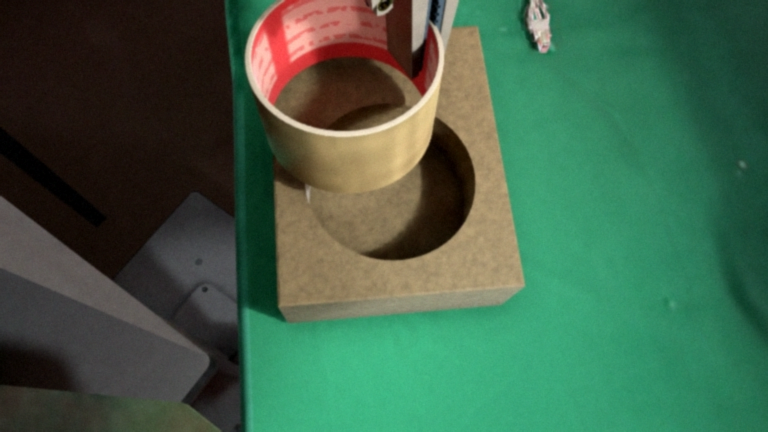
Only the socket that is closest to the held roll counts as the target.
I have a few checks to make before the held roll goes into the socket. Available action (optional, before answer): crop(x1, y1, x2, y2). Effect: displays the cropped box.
crop(160, 0, 590, 430)
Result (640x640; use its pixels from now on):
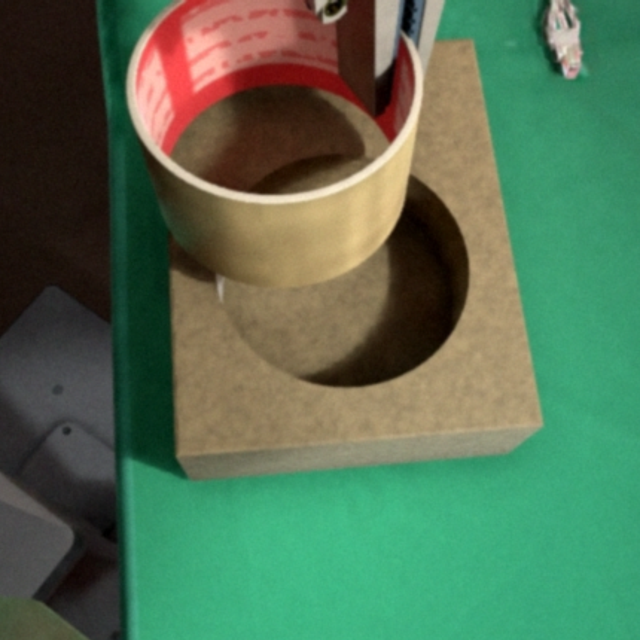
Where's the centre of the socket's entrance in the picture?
(343, 264)
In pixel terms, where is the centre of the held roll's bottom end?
(282, 177)
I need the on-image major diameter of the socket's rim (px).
254
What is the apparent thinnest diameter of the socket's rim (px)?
232
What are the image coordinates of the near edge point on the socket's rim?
(337, 387)
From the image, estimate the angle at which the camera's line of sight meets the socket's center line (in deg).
24
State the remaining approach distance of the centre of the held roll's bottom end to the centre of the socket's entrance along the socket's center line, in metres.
0.011 m
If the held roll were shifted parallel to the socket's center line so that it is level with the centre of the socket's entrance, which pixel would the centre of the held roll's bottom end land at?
(282, 194)
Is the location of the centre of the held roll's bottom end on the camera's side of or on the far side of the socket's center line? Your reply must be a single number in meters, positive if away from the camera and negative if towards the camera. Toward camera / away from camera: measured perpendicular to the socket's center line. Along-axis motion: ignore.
+0.024
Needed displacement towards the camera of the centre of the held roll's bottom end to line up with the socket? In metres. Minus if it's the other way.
+0.024
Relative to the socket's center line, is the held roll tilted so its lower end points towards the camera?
Yes
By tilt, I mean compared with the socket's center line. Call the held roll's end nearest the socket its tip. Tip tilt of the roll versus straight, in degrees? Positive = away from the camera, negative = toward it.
-4°
